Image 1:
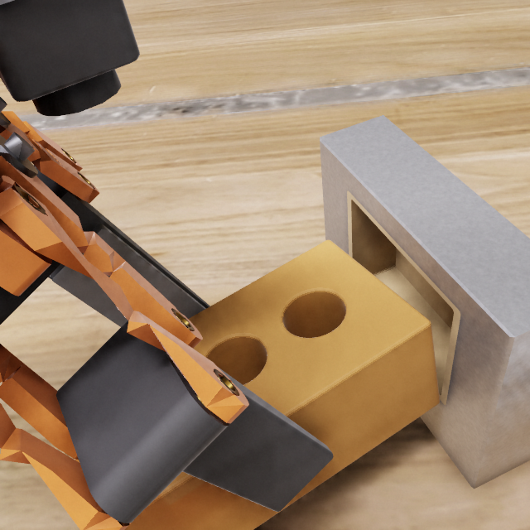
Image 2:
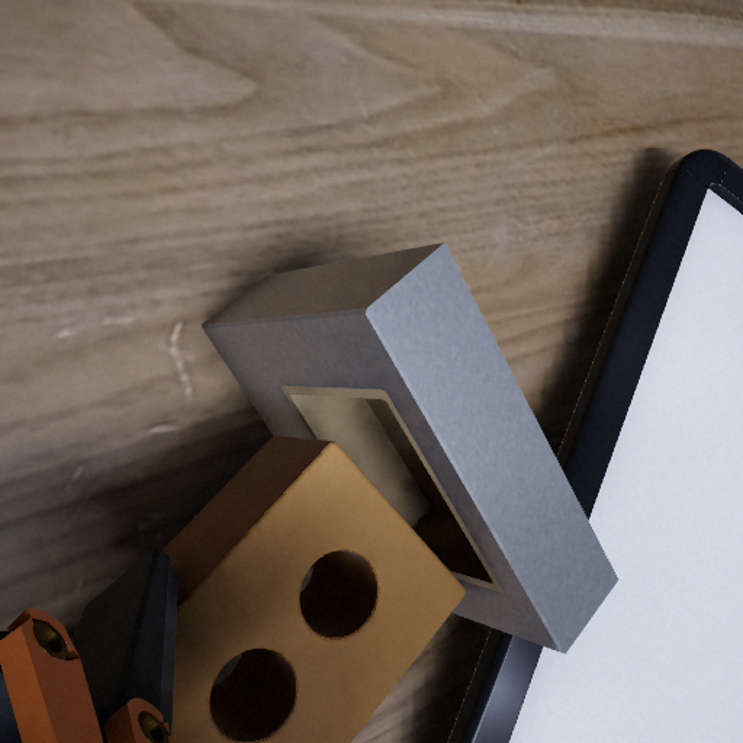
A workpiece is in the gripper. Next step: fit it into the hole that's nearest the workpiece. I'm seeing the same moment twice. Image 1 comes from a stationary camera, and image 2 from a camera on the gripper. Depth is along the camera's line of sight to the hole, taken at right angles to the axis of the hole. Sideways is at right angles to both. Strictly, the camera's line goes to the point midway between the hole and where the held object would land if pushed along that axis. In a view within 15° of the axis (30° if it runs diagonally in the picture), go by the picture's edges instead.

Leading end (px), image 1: [383, 317]
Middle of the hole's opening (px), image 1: [395, 295]
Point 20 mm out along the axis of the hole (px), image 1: [340, 318]
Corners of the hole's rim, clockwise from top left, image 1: [351, 198], [454, 310], [441, 396], [352, 284]
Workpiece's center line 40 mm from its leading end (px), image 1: [279, 381]
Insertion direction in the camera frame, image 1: [0.91, -0.35, 0.21]
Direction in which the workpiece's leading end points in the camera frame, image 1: [0.85, -0.48, 0.23]
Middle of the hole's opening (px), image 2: [388, 485]
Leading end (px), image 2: [367, 508]
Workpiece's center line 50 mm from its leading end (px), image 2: [228, 668]
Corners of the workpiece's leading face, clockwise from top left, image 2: [274, 432], [334, 438], [469, 591], [394, 564]
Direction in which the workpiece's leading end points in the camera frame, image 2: [0.64, -0.68, 0.36]
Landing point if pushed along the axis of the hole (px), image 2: [383, 492]
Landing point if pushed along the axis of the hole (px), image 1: [399, 310]

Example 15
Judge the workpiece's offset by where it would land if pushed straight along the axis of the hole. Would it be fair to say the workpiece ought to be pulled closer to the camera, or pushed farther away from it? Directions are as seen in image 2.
pulled

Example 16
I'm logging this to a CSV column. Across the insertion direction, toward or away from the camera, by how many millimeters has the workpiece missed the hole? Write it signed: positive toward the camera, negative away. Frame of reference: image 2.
-5

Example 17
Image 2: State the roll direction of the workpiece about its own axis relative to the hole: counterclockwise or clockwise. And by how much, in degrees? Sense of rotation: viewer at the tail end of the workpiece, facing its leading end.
Counterclockwise, 7°

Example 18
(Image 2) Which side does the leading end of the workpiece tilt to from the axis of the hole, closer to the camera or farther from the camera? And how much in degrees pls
Closer, 7°

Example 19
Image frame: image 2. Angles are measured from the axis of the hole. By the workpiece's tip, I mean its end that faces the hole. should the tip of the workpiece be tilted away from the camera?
yes

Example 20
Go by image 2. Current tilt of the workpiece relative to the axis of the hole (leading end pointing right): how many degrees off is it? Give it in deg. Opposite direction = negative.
-3
